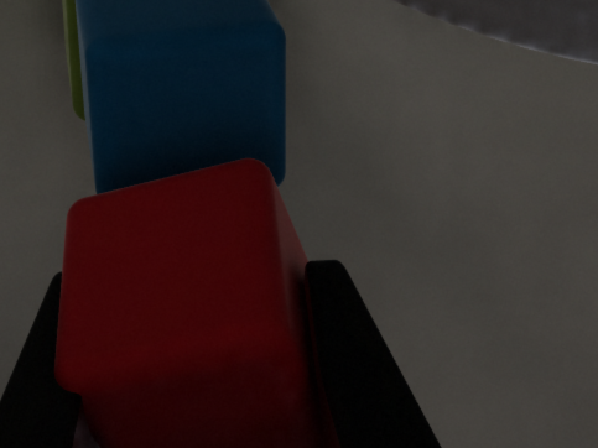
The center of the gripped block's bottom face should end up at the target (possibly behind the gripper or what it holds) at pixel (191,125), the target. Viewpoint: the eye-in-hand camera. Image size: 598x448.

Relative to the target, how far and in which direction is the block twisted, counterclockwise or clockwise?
It's twisted 18° counterclockwise.
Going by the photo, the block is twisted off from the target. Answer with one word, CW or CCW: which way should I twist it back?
CW
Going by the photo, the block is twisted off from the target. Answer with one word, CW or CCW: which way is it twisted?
CCW
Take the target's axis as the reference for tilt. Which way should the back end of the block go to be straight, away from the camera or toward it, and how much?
Toward the camera, 12 degrees.
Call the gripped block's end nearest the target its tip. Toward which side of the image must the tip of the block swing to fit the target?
Left
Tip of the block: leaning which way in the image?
Right
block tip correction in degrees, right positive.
-10
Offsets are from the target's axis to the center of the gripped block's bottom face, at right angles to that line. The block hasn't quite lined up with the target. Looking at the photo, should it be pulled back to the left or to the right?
It should be pulled back to the right.
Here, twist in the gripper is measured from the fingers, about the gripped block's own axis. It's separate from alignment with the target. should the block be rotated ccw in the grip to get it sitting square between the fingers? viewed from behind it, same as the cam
no
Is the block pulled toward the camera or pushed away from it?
pushed
